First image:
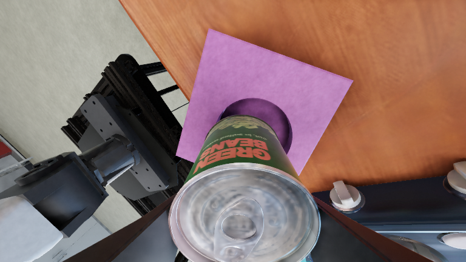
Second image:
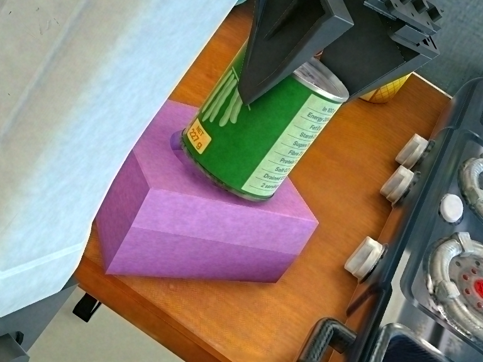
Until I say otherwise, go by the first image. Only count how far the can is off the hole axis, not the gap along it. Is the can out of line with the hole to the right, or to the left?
left
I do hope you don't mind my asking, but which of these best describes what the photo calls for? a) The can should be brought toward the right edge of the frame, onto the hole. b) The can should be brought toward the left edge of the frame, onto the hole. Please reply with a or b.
a
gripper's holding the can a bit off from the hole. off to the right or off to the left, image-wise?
to the left
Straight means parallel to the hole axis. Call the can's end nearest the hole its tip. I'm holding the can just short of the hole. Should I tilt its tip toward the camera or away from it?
Away from the camera.
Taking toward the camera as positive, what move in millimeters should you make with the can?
12.9 mm
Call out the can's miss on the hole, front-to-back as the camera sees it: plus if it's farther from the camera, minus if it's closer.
+12.9 mm
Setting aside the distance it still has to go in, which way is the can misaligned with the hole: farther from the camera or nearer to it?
Farther
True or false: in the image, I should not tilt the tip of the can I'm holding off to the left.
True
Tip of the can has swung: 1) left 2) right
1
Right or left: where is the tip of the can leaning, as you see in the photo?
left
